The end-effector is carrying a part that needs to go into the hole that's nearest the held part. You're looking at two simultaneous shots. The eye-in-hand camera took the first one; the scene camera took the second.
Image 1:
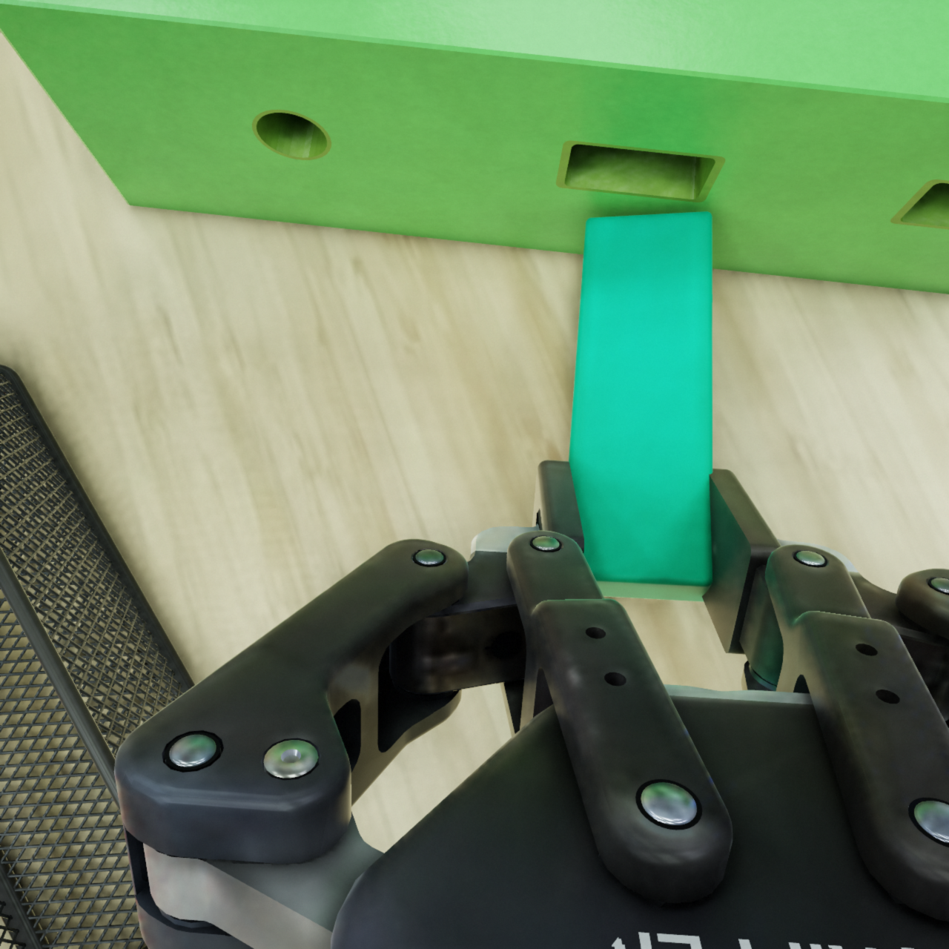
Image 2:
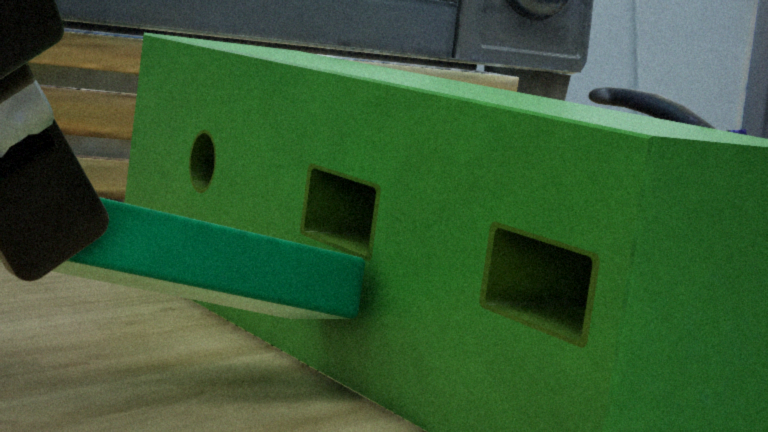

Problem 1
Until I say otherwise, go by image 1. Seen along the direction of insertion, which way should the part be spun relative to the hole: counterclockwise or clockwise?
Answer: It should be spun clockwise.

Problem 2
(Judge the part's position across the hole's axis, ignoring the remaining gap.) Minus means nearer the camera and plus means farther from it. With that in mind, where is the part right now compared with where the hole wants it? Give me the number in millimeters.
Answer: +18.6 mm

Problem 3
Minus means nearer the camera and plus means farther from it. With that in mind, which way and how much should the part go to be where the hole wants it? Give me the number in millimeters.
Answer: -18.6 mm

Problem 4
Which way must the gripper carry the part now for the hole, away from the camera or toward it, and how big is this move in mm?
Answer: Toward the camera, 18.6 mm.

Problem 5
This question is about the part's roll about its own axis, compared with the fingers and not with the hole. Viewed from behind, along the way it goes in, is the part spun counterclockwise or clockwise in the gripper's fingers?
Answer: counterclockwise

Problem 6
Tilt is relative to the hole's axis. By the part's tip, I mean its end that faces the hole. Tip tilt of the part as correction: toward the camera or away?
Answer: As correction, the tip should be tilted 9° toward the camera.

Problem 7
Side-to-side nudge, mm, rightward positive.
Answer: -3.6 mm

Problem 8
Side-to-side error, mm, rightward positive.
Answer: 3.6 mm
